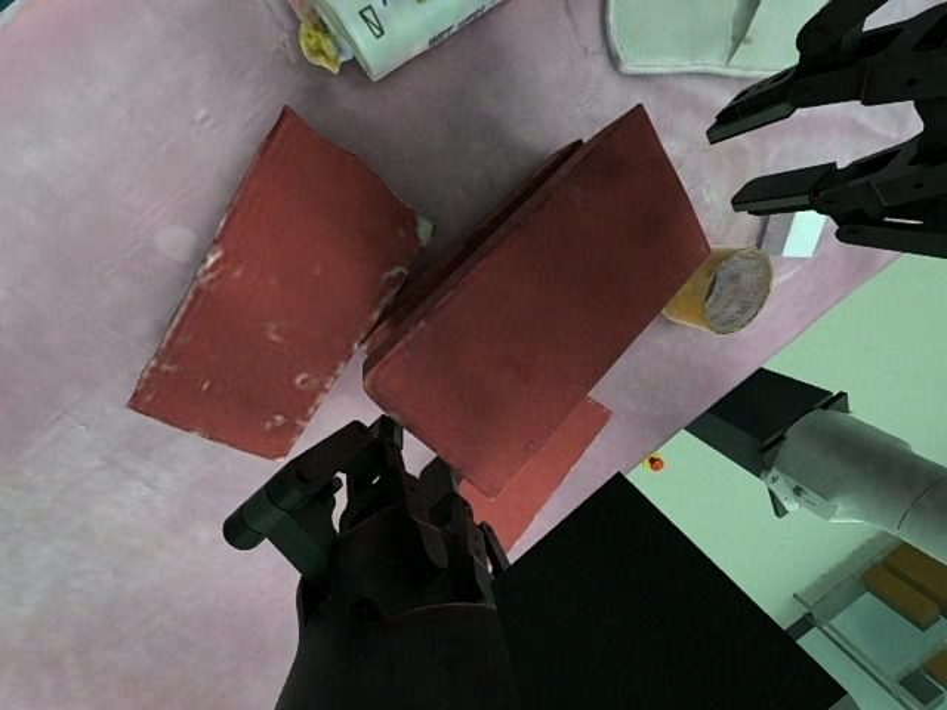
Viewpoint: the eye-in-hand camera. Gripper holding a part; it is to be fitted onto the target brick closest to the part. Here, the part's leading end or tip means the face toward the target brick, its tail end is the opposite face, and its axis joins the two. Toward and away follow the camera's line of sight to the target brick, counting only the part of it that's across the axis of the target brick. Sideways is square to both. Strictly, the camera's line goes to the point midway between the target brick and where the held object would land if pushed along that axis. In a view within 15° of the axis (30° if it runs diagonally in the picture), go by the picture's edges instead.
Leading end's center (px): (526, 304)
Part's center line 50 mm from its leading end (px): (565, 306)
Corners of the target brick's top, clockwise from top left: (351, 342), (583, 133), (645, 259), (448, 429)
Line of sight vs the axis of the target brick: 23°
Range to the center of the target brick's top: 27.4 cm
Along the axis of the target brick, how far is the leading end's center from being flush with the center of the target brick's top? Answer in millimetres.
Unclear from this far: about 21 to 49 mm. A closer look would help.
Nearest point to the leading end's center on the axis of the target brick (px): (519, 303)
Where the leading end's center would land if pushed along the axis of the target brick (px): (515, 299)
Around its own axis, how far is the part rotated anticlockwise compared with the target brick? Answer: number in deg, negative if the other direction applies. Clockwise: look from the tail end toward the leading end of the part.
+1
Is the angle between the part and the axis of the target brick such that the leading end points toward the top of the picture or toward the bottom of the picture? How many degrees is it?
Down, 11°
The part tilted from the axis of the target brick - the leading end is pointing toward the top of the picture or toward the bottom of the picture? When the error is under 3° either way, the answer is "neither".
Down
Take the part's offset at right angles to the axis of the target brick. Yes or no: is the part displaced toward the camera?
No
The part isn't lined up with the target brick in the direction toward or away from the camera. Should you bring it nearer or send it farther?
Nearer
